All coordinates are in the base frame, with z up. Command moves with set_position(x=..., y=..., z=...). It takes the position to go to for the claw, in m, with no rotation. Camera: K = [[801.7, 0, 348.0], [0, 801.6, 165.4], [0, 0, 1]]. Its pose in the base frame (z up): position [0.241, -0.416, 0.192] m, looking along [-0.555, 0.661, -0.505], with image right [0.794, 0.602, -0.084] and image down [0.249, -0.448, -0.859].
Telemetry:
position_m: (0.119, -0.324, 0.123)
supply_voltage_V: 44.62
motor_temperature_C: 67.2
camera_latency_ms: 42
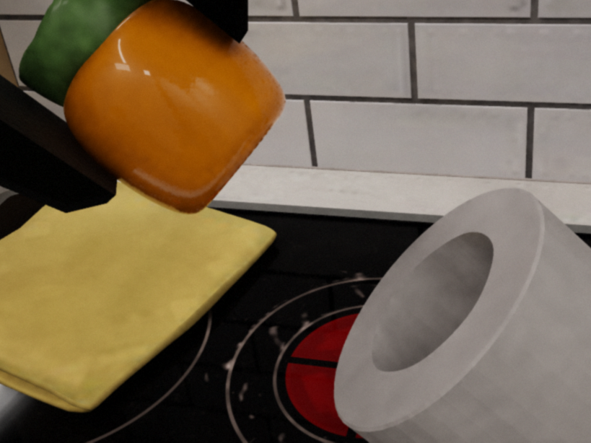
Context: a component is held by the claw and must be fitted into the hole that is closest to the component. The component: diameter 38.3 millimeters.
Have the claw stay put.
set_position(x=0.119, y=-0.324, z=0.123)
